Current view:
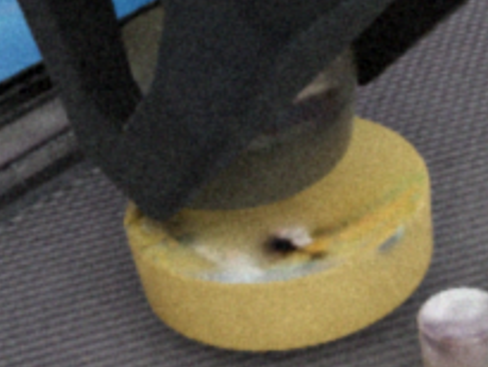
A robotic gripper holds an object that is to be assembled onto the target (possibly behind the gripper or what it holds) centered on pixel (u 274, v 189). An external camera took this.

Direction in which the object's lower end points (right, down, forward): [0.09, 0.80, 0.59]
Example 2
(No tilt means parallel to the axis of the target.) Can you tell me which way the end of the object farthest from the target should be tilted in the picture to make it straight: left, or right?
Left
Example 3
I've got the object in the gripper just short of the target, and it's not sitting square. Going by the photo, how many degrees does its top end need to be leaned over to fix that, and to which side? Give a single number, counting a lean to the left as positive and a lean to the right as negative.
4°
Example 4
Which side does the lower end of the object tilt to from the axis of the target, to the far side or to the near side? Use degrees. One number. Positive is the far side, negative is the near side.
8
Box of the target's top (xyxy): [123, 109, 428, 283]
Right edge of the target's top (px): (426, 160)
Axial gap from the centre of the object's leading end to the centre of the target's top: 9.4 mm
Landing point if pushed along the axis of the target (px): (241, 190)
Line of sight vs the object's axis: 52°
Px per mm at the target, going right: 7.9
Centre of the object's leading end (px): (229, 128)
